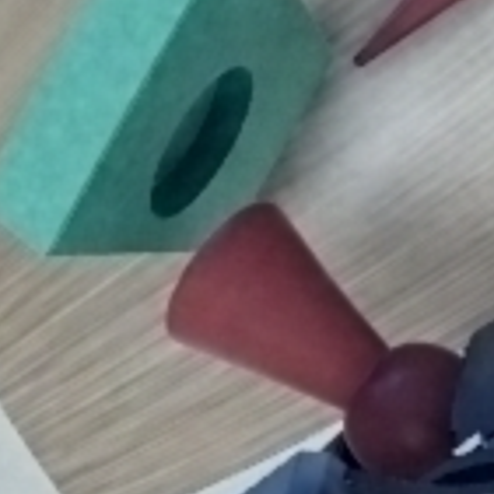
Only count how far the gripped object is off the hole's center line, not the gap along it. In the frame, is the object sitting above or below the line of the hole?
Below
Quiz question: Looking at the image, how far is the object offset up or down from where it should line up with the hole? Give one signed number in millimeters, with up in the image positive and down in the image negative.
-22.2 mm
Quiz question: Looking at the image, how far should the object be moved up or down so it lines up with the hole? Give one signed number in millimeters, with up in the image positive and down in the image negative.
+22.2 mm
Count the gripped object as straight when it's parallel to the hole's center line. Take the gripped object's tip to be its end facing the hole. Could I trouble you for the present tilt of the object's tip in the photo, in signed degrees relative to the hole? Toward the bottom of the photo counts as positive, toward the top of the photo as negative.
-4°
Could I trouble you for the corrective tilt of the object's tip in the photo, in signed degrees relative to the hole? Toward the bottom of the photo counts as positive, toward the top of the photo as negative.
+4°
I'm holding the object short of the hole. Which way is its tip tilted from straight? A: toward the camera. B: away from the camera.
B
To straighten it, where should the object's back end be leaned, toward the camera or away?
It should be leaned away from the camera.
